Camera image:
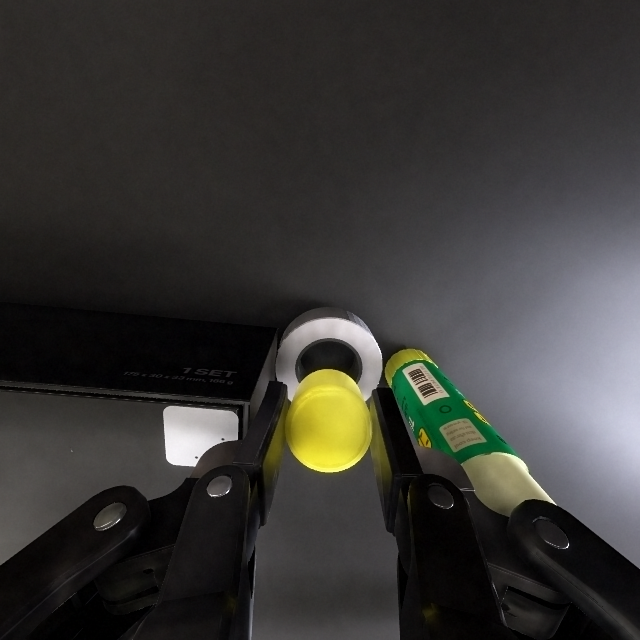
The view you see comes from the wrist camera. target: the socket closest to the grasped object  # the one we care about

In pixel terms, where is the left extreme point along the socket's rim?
(298, 372)
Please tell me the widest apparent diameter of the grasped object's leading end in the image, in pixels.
69 px
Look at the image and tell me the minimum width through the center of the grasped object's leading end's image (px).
68 px
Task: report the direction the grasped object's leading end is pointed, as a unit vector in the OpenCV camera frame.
[0.02, 0.00, 1.00]
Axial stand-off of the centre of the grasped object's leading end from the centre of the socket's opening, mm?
30.2 mm
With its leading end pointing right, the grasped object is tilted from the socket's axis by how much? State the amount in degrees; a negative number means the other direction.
0.7
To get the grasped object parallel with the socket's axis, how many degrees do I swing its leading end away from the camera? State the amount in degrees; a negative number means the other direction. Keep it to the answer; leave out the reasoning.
-17.6
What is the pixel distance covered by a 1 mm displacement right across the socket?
1.8
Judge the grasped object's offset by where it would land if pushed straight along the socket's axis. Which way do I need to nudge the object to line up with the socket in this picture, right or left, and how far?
Right, 1.9 mm
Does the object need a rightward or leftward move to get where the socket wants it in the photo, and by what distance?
Rightward, 1.9 mm
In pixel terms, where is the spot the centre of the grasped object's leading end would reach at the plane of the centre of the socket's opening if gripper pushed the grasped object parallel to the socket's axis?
(325, 370)
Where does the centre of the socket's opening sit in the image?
(328, 369)
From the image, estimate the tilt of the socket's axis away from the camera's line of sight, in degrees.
28.2 degrees
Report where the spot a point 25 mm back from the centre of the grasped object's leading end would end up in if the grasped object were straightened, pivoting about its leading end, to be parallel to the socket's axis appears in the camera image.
(331, 444)
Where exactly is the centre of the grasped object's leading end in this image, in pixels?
(327, 403)
